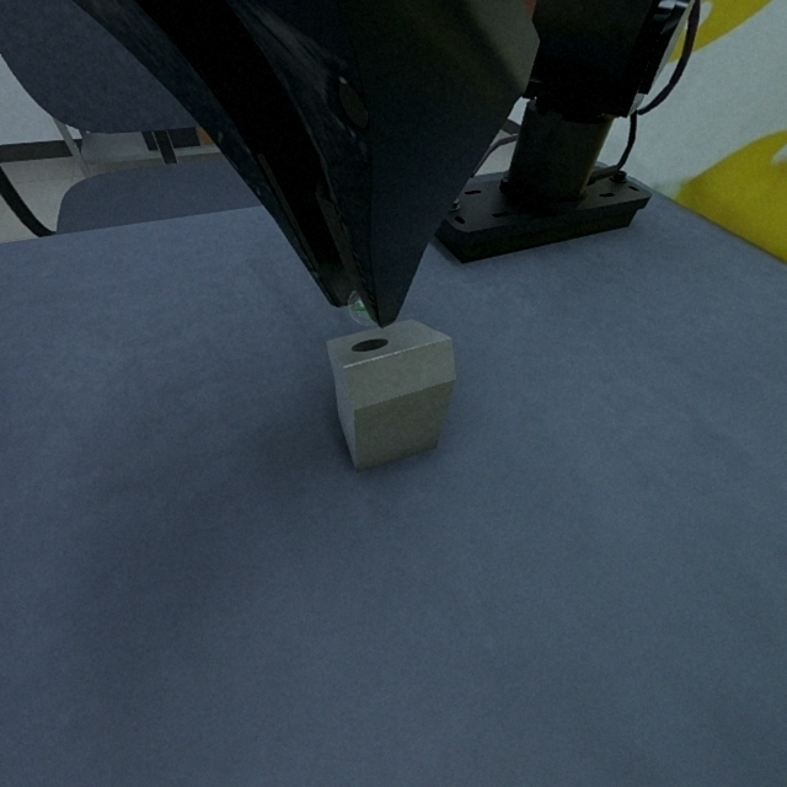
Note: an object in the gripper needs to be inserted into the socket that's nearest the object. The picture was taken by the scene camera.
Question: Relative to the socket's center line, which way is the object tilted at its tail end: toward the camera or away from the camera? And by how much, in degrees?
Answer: toward, 2 degrees
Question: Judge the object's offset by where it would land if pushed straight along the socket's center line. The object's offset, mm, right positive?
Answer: 2.0 mm
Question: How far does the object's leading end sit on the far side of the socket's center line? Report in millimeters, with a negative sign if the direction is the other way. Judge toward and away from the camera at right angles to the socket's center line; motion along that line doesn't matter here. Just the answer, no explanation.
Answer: -2.6
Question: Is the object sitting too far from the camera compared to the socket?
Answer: No
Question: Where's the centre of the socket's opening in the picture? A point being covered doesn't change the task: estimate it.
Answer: [369, 345]
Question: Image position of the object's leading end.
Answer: [370, 324]
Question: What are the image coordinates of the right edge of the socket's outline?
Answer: [388, 341]
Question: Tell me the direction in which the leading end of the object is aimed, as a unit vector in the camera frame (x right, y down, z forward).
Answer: [0.16, 0.88, 0.44]
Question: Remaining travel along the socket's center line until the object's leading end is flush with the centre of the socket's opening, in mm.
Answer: 8.5 mm
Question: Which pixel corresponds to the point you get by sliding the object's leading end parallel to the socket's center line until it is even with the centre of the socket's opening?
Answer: [375, 345]
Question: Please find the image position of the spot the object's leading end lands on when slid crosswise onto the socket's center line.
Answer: [365, 323]
